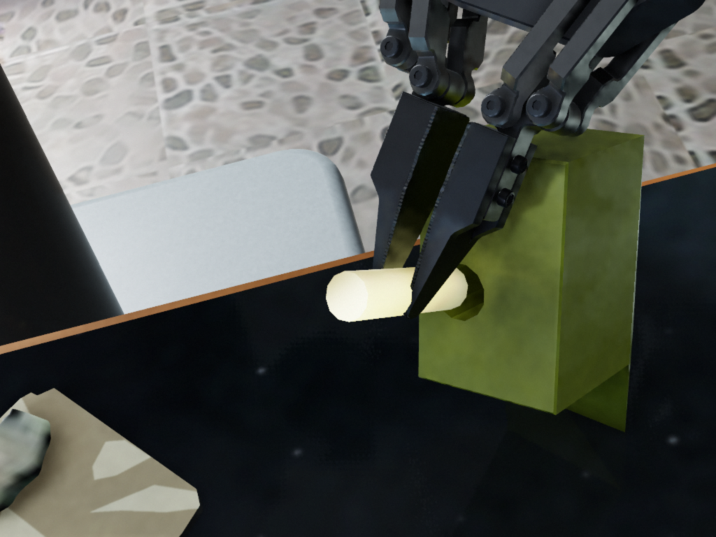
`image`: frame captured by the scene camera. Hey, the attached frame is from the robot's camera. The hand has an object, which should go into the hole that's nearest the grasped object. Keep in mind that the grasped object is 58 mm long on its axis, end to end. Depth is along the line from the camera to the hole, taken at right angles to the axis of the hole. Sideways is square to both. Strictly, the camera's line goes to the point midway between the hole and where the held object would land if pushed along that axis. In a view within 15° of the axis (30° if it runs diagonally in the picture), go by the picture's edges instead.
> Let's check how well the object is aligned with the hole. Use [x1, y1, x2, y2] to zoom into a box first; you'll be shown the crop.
[320, 190, 510, 380]
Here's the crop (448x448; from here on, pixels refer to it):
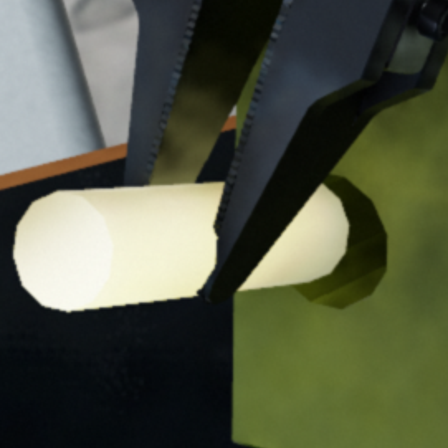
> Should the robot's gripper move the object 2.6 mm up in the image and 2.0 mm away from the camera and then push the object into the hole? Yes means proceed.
No. That move goes the wrong way. Swing the object's rear end 9° down in the image and 9° away from the camera, pivoting on its leading end. Move the object 2.6 mm down in the image and 2.0 mm away from the camera. Then guide it straight in.
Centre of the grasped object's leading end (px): (302, 230)
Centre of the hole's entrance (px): (327, 240)
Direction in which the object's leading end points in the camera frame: [0.54, -0.03, 0.84]
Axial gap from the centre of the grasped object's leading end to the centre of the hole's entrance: 6.8 mm
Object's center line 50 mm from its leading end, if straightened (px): (75, 333)
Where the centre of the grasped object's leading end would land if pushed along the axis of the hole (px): (330, 217)
